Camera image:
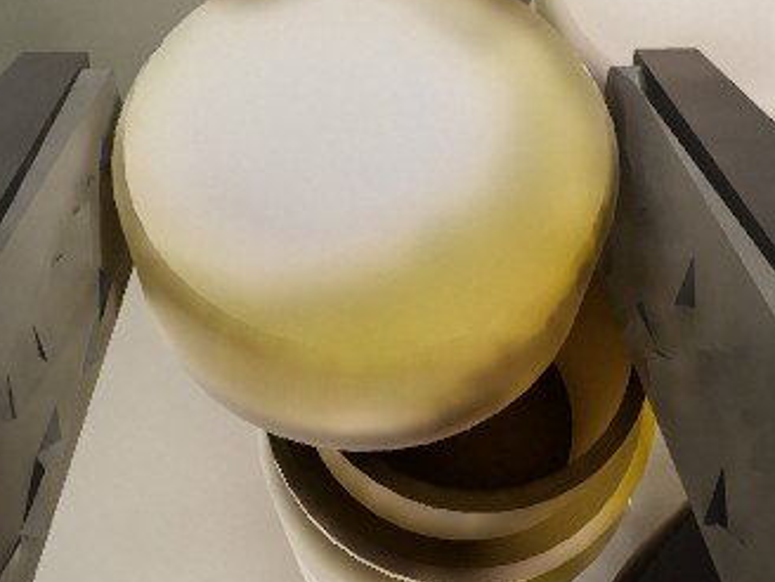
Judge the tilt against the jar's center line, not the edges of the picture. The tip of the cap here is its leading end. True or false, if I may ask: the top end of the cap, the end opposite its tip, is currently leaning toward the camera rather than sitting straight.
False
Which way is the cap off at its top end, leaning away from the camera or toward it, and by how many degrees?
Away from the camera, 4°
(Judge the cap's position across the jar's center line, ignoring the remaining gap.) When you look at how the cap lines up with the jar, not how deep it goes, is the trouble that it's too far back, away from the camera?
Yes
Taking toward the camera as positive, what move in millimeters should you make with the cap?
4 mm
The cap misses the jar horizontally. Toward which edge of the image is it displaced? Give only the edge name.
left
